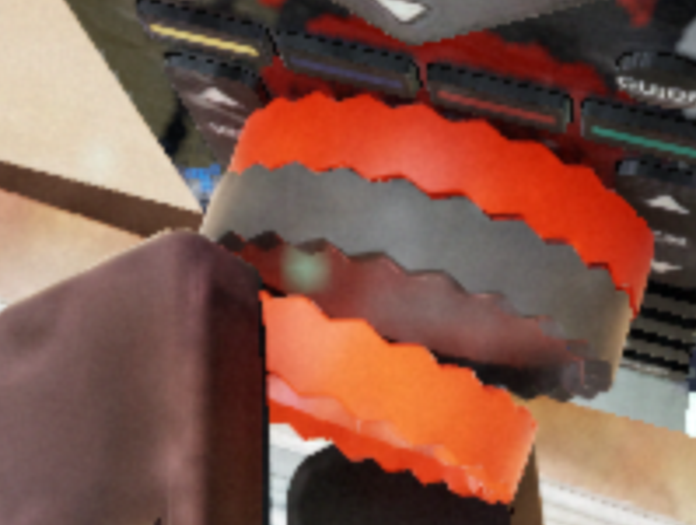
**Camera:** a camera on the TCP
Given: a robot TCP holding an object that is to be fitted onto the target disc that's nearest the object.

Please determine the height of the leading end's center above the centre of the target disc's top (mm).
2.3 mm

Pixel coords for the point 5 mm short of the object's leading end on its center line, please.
(309, 404)

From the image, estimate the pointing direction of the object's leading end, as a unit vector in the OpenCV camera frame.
[0.37, -0.91, 0.21]

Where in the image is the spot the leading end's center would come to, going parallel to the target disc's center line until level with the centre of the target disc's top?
(343, 314)

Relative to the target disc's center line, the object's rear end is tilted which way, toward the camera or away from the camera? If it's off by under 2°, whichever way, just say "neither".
Away

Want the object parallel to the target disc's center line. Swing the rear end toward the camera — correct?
Yes

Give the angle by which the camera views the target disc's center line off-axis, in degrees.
77°

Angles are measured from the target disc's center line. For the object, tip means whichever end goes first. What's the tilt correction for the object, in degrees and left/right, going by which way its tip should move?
4° left

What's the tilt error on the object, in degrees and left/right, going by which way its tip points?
4° right

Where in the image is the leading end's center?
(334, 343)

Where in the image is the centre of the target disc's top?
(397, 328)

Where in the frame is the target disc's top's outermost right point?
(609, 395)
